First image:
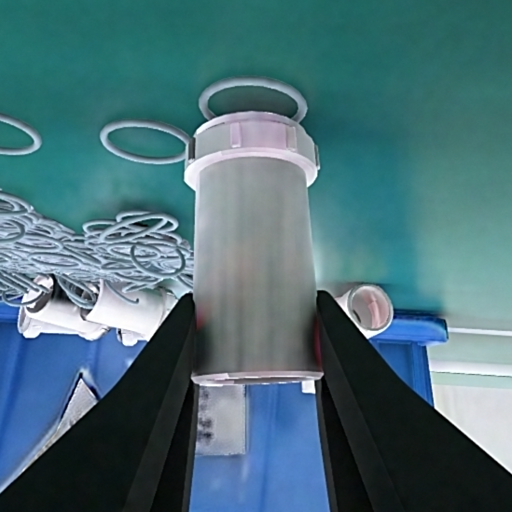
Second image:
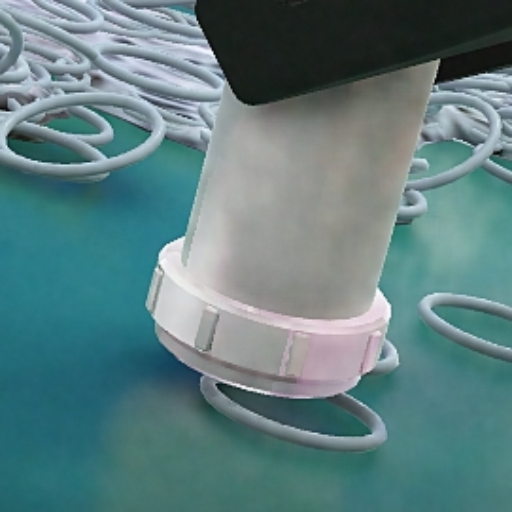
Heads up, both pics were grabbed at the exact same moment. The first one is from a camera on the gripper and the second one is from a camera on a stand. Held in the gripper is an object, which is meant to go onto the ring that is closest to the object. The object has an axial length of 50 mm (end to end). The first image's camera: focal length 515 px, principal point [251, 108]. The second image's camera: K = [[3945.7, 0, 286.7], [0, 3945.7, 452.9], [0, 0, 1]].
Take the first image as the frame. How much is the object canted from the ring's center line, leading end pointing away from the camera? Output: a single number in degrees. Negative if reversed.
1
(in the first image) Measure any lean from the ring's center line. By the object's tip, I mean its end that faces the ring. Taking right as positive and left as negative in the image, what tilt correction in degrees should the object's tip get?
5°
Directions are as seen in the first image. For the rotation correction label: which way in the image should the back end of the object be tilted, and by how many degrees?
Left, 5°
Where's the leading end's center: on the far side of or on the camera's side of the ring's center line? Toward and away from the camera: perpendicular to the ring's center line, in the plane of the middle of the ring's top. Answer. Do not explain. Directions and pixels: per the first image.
Far side
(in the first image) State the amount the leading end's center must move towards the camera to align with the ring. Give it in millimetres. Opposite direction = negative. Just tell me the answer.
8.3
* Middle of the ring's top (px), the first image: [252, 110]
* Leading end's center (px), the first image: [249, 138]
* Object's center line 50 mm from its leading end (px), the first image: [257, 378]
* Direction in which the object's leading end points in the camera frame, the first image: [-0.03, -0.86, 0.51]
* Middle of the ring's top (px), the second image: [295, 402]
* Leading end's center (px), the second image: [256, 355]
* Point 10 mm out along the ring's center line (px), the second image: [318, 328]
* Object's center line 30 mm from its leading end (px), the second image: [315, 133]
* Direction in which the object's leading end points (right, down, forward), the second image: [-0.24, 0.90, 0.37]
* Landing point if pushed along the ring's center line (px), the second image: [250, 375]
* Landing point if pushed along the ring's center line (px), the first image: [250, 128]
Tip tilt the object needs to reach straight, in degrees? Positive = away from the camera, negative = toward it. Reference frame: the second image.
-4°
